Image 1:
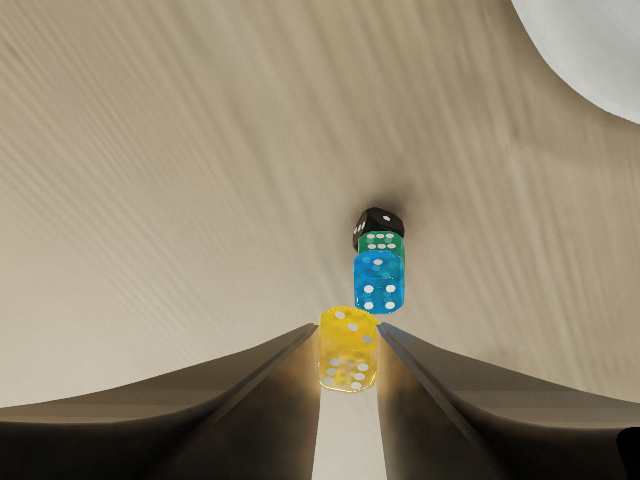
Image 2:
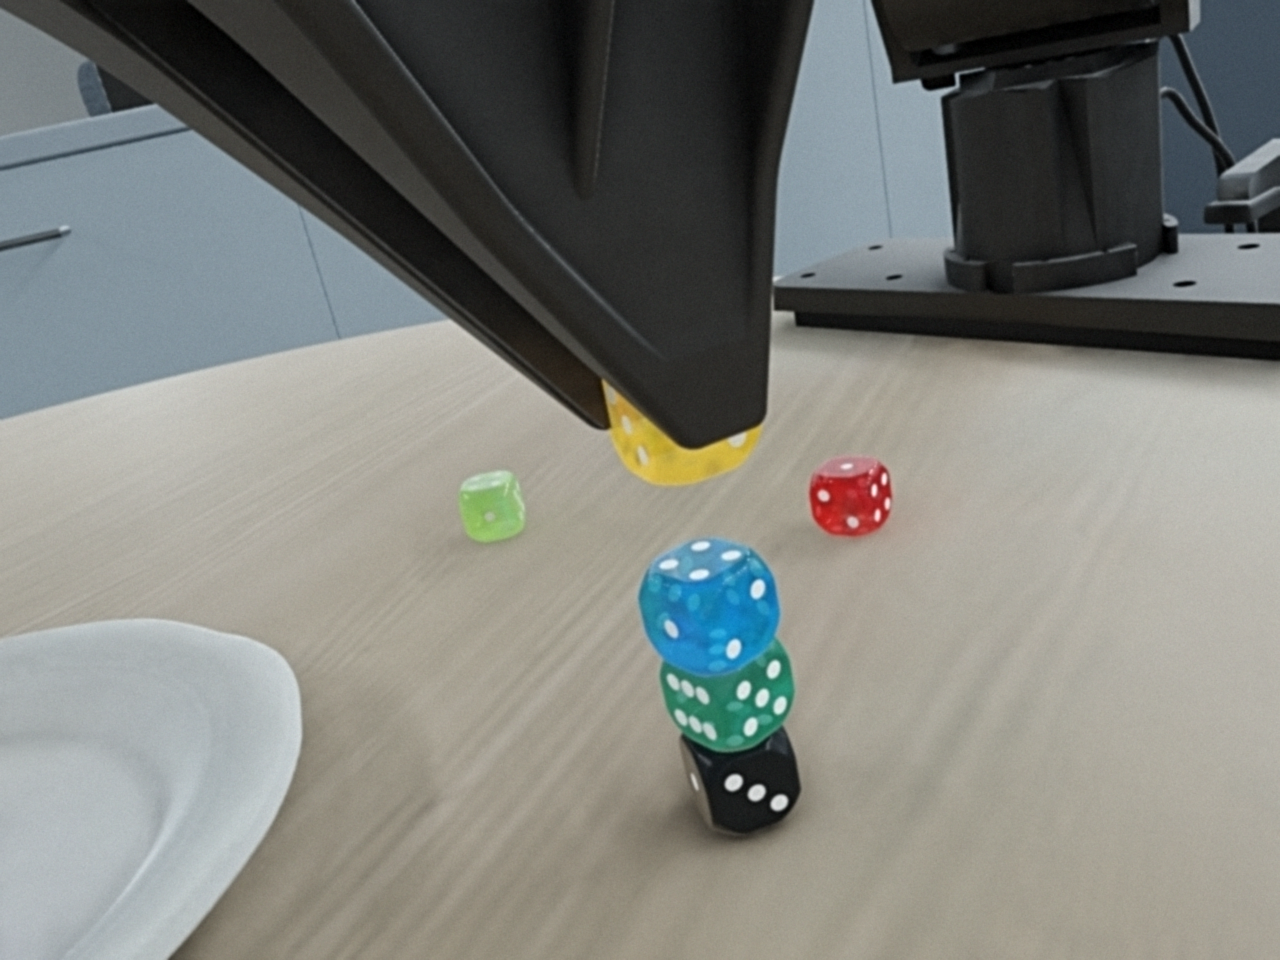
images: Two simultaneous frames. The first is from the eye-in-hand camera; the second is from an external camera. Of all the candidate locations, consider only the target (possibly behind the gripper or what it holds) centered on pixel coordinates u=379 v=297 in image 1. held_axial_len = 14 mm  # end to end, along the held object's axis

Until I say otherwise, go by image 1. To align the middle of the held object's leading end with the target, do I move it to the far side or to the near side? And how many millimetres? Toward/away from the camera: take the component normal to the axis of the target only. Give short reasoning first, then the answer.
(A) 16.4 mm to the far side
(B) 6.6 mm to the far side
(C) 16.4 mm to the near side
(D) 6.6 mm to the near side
Image 1: leading end at (345, 327), target at (379, 297)
Image 2: leading end at (690, 463), target at (699, 559)
Let g be the gap along the axis, d the offset away from image 1's camera, and s the offset to the right in image 1
s ≈ -9.1 mm
In image 1 it looks 6.1 mm out along the axis: 0.64 g + 0.77 d + 0.04 s = 6.1
In image 2 it looks 11.3 mm out along the axis: 0.9 g + 0.29 d + 0.33 s = 11.3
Solving: g = 18.0 mm, d = -6.6 mm
So: B
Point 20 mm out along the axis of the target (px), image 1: (386, 351)
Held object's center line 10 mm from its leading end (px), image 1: (345, 359)
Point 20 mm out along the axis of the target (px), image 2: (671, 419)
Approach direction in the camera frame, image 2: [0.20, 0.91, 0.36]
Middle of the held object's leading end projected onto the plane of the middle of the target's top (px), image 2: (716, 595)
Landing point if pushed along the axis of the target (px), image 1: (345, 281)
